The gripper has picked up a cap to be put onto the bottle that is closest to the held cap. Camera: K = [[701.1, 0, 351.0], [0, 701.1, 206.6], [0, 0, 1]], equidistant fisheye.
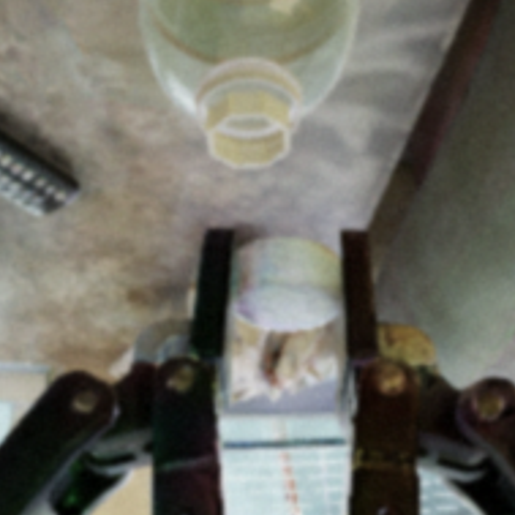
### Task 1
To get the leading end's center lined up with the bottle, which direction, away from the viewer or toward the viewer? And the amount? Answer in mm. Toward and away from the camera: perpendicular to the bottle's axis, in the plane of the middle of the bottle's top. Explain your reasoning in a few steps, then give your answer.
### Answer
Leading end at (285, 266), bottle at (248, 142)
Gap along the axis ≈ 29.4 mm
Pushed straight on, it lands at (279, 167)
Its miss has a component of 26.4 px away from the viewer
Scale that way ≈ 2.56 px/mm
Offset = 26.4 / 2.56 = 10.3 mm
Answer: Toward, 10.3 mm
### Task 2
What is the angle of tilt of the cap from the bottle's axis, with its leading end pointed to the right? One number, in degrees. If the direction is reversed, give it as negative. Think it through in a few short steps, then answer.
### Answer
Leading end at (285, 266)
10 mm back along its center line: (284, 305)
If it were straight, that would be at (287, 305)
The difference has a component of 2.7 px to the left
At about 4.45 px/mm, that's 2.7 / 4.45 = 0.6 mm
Its tail end leans asin(0.6 / 10) = 3° that way, so its leading end points to the right
Answer: 3
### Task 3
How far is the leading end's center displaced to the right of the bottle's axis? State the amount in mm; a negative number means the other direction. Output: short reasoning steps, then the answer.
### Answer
Leading end at (285, 266), bottle at (248, 142)
Gap along the axis ≈ 29.4 mm
Pushed straight on, it lands at (279, 167)
Its miss has a component of 30.3 px to the right
Scale that way ≈ 4.0 px/mm
Offset = 30.3 / 4.0 = 7.6 mm
Answer: 7.6
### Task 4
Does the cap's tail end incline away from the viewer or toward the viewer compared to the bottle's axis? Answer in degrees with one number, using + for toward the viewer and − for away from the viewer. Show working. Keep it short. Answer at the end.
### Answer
If it were straight, the cap would be seen about 60° from end-on
It's seen about 61° from end-on
Its tail end leans 61 - 60 = 1° away from the viewer, so its leading end points toward the viewer
Answer: -1
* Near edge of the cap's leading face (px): (285, 236)
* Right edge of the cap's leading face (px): (343, 267)
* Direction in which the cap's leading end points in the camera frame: [-0.04, -0.83, 0.56]
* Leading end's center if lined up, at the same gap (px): (250, 244)
